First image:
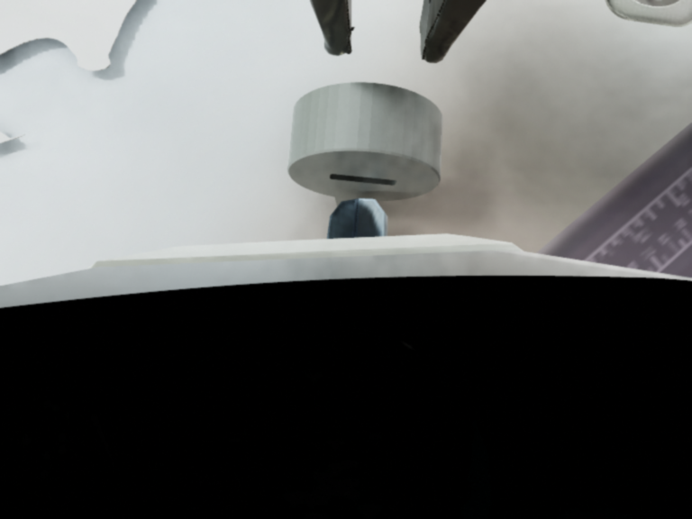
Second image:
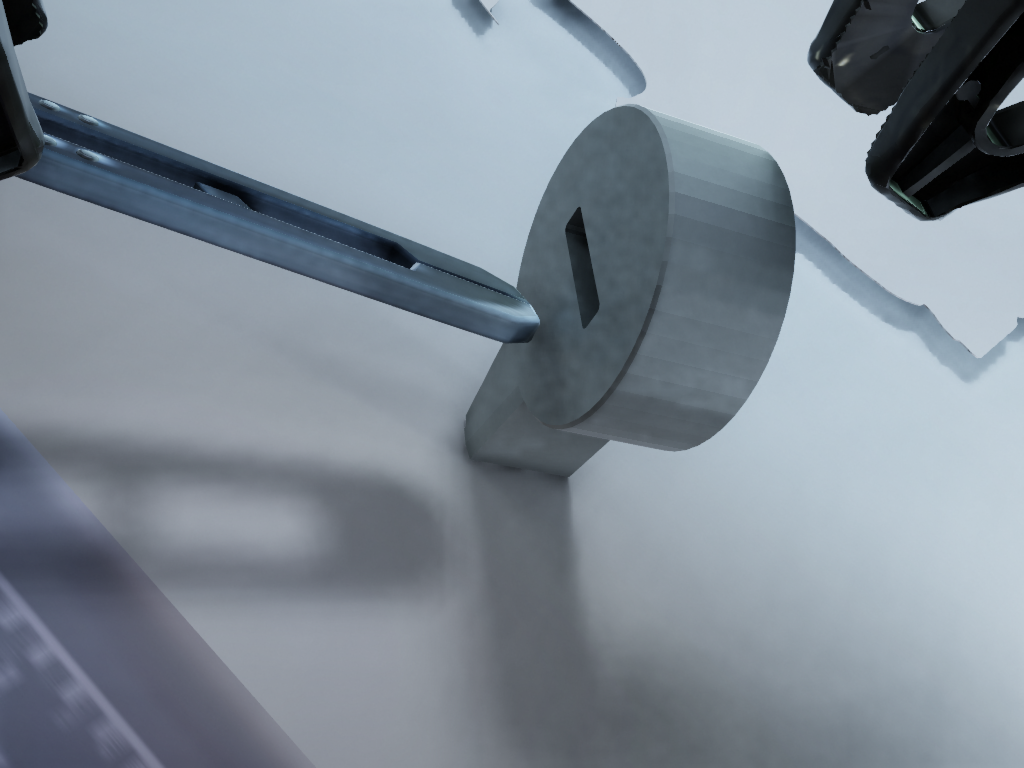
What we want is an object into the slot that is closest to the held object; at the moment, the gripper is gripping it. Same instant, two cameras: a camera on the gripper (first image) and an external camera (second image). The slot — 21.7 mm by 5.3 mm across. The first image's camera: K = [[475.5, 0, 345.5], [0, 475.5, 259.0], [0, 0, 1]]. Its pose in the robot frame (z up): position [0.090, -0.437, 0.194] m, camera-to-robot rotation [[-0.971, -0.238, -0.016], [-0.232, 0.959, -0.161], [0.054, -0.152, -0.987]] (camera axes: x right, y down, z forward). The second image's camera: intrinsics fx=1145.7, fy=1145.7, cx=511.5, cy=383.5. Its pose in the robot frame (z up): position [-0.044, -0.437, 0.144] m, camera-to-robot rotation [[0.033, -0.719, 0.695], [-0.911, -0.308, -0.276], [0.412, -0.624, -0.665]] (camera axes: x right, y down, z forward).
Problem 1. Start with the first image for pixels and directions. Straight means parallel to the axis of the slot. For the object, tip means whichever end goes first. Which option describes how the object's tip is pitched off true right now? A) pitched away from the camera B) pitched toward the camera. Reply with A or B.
A
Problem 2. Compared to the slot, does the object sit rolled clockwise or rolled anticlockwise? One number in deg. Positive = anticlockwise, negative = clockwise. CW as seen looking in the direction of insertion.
+25
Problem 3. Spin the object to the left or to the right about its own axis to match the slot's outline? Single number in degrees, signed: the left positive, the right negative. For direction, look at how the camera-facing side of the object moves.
-25
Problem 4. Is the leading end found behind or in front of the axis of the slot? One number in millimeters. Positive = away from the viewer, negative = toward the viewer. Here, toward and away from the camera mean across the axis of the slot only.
+12.4
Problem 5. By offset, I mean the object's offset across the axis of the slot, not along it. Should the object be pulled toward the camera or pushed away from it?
pulled
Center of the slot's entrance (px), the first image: (363, 179)
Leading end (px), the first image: (359, 200)
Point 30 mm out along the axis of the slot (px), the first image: (356, 270)
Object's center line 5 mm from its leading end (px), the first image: (358, 213)
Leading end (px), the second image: (526, 316)
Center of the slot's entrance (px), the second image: (581, 265)
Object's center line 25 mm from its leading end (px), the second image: (383, 264)
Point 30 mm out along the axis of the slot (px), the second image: (392, 216)
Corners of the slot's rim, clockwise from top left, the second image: (579, 203), (600, 308), (583, 331), (564, 227)
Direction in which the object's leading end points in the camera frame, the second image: [0.84, 0.28, 0.47]
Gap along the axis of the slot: 3.4 mm
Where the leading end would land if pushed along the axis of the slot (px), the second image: (545, 321)
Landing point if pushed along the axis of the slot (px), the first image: (360, 191)
